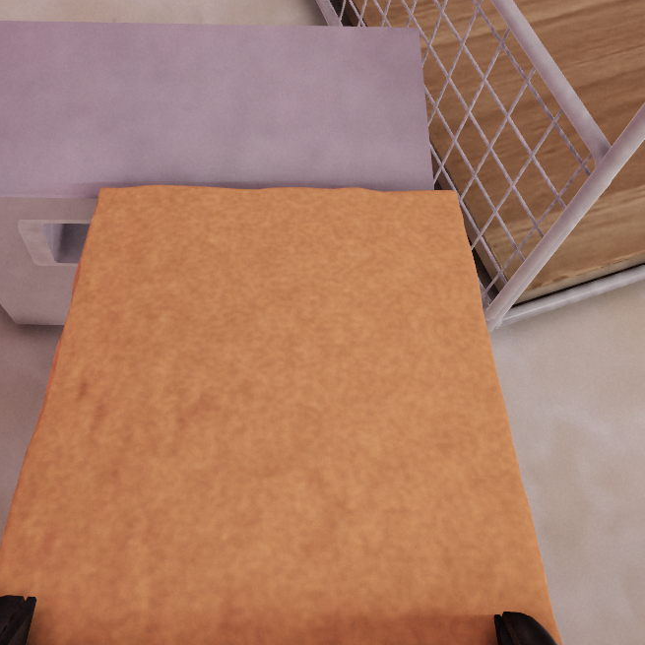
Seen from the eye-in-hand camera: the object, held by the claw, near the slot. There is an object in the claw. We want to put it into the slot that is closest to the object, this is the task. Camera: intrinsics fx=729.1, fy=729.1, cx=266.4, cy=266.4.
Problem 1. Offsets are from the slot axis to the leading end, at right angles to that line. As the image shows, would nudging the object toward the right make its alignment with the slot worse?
Yes

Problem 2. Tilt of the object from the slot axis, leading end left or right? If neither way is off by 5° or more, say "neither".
neither

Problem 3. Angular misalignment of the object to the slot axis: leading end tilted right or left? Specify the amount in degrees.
Right, 1°

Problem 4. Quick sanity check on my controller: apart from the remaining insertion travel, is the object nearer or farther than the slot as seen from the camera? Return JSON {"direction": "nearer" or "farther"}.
{"direction": "nearer"}

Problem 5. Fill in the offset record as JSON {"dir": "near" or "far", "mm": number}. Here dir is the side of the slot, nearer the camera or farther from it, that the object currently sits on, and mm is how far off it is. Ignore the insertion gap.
{"dir": "near", "mm": 30.0}

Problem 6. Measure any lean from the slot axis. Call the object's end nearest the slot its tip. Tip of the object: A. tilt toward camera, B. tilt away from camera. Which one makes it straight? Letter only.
A

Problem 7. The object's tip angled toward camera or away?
away
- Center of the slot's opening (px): (194, 246)
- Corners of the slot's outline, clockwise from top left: (34, 221), (348, 227), (340, 269), (57, 263)
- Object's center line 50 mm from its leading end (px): (263, 450)
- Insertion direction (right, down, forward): [0.02, -0.89, 0.46]
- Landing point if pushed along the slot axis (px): (273, 179)
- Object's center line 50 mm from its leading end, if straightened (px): (265, 480)
